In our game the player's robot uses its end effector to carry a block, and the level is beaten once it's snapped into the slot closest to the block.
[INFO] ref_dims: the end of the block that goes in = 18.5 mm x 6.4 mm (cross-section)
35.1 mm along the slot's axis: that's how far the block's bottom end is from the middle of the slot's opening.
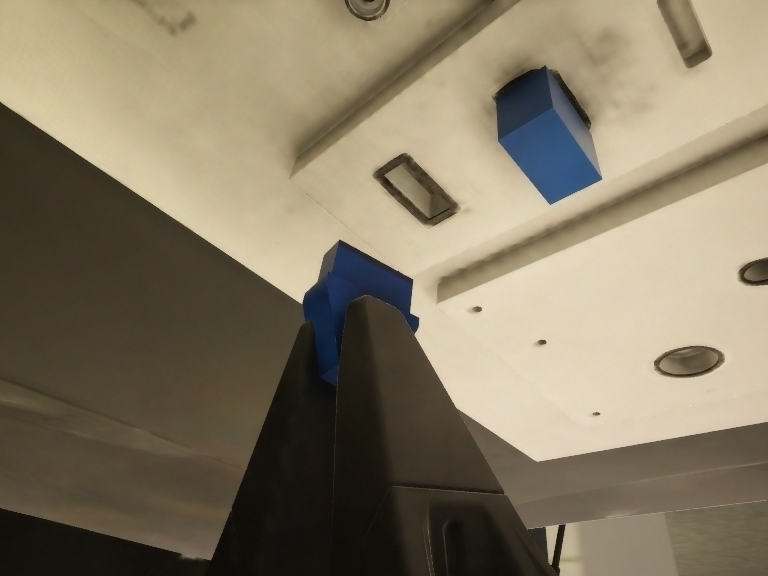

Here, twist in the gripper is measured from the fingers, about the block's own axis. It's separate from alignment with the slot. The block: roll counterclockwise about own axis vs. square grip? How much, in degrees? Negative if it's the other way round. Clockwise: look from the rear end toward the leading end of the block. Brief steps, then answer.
Across its leading end, its midline runs from (331, 247) to (404, 286)
Square in the fingers, that would run from (338, 242) to (397, 290)
So it's rolled about 13° counterclockwise
So: 13
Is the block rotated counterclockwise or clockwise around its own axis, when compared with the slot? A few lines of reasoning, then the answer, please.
Across its leading end, its midline runs from (331, 247) to (404, 286)
Matched to the slot, that would run from (337, 242) to (398, 290)
So it's rolled about 12° counterclockwise
So: Counterclockwise
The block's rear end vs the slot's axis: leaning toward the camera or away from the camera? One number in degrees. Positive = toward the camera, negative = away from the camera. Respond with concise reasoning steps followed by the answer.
If it were straight, the block would be seen about 49° from end-on
It's seen about 51° from end-on
Its rear end leans 51 - 49 = 2° away from the camera, so its leading end points toward the camera
So: -2
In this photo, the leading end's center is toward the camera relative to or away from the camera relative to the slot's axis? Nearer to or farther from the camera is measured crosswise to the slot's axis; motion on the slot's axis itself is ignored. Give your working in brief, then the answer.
Leading end at (369, 267), slot at (417, 192)
Gap along the axis ≈ 35.1 mm
Pushed straight in, it lands at (387, 163)
Its miss has a component of 25.4 px toward the camera
Scale that way ≈ 3.08 px/mm
Offset = 25.4 / 3.08 = 8.2 mm
So: Toward
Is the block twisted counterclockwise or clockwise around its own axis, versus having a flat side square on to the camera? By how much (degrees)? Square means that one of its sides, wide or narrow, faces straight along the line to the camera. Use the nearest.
Clockwise, 28°
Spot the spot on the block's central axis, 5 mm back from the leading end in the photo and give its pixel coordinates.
(366, 286)
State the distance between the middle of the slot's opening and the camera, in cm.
13.6 cm
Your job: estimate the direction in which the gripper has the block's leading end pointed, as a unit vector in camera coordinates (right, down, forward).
[0.11, -0.79, 0.61]
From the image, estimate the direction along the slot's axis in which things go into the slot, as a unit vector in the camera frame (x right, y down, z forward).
[0.11, -0.77, 0.62]
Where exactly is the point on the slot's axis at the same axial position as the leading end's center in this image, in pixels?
(406, 297)
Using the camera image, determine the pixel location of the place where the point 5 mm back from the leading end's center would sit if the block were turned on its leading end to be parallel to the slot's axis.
(366, 286)
